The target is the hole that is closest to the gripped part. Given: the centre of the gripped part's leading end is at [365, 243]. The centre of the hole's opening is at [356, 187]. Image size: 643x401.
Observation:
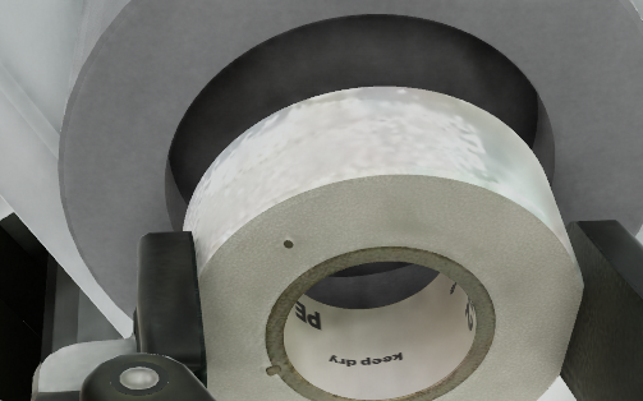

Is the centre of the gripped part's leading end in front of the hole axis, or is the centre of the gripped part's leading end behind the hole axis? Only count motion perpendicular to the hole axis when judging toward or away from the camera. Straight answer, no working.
behind
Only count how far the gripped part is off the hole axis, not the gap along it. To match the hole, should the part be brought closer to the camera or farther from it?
Closer
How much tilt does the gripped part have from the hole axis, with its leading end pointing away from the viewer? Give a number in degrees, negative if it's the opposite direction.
1
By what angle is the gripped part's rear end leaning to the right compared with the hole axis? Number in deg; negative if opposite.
0
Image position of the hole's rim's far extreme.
[377, 323]
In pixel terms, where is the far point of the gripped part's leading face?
[384, 371]
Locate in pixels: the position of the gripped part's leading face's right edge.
[553, 214]
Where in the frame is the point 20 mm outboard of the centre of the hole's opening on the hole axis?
[369, 274]
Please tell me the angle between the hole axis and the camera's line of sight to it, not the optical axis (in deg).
38°
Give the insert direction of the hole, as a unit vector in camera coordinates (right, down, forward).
[0.03, -0.68, 0.73]
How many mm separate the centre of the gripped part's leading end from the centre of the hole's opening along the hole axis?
8.2 mm
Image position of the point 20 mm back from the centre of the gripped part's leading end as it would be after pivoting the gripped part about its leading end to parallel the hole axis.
[378, 337]
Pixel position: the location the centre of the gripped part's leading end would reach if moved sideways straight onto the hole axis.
[361, 221]
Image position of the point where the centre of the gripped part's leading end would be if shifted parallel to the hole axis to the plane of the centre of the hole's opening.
[359, 209]
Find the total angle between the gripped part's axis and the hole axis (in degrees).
1°
